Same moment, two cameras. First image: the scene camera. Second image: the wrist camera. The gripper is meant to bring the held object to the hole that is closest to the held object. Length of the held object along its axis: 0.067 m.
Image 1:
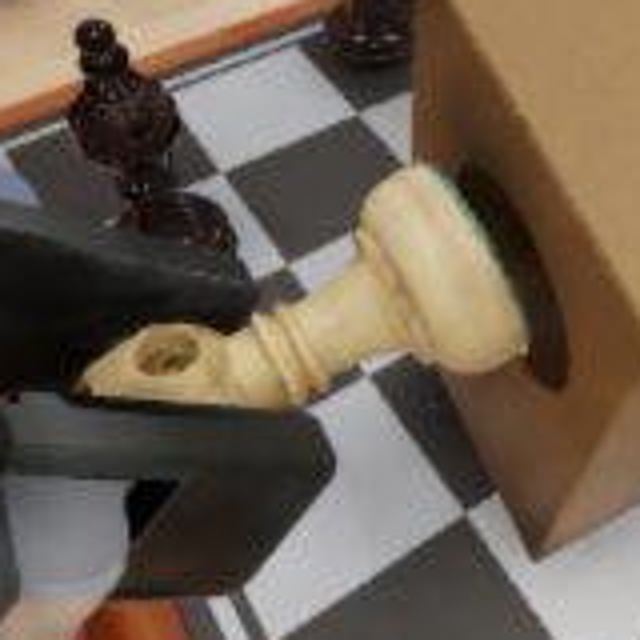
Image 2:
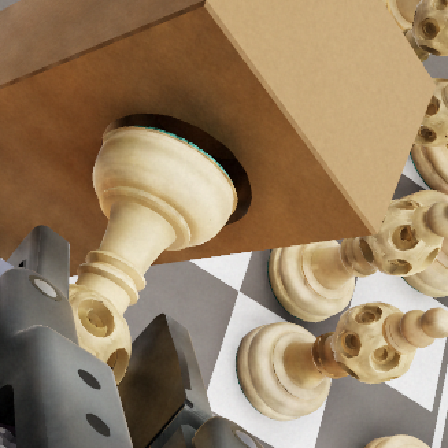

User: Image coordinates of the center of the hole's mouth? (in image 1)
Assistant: (510, 278)
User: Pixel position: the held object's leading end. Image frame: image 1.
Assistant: (476, 253)
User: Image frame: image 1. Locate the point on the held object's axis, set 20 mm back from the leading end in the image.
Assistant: (338, 331)
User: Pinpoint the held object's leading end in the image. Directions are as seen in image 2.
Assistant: (170, 171)
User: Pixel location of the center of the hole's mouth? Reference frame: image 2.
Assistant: (173, 174)
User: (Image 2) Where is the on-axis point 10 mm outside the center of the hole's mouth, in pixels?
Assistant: (154, 209)
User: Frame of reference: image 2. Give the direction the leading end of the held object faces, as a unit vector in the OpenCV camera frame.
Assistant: [0.48, -0.80, 0.37]
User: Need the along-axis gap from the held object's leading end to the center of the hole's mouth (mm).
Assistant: 3.6
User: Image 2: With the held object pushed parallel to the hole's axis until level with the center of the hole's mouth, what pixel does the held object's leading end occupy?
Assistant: (177, 158)
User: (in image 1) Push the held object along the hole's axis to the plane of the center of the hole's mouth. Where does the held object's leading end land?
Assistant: (500, 243)
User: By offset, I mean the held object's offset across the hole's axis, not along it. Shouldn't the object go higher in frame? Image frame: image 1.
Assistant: No
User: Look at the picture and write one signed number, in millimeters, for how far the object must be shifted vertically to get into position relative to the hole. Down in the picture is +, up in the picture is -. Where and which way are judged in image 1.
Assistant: +4.8 mm
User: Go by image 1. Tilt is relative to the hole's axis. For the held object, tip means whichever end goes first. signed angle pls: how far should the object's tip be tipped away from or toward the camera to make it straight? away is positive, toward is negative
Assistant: +4°
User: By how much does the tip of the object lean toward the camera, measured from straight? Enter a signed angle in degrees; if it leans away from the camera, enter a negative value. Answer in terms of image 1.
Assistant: 4°
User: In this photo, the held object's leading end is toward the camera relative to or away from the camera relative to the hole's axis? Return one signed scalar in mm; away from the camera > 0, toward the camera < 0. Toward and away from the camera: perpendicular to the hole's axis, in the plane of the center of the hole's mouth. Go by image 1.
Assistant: -2.3
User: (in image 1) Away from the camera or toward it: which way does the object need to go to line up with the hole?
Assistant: away
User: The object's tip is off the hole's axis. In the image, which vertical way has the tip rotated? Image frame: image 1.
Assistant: Up
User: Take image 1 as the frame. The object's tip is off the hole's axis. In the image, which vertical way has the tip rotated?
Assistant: Up
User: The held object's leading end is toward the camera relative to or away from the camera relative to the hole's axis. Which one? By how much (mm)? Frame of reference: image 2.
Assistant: 5.3 mm toward
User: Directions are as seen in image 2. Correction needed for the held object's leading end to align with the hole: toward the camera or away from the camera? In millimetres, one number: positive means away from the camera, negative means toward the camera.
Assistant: 5.3
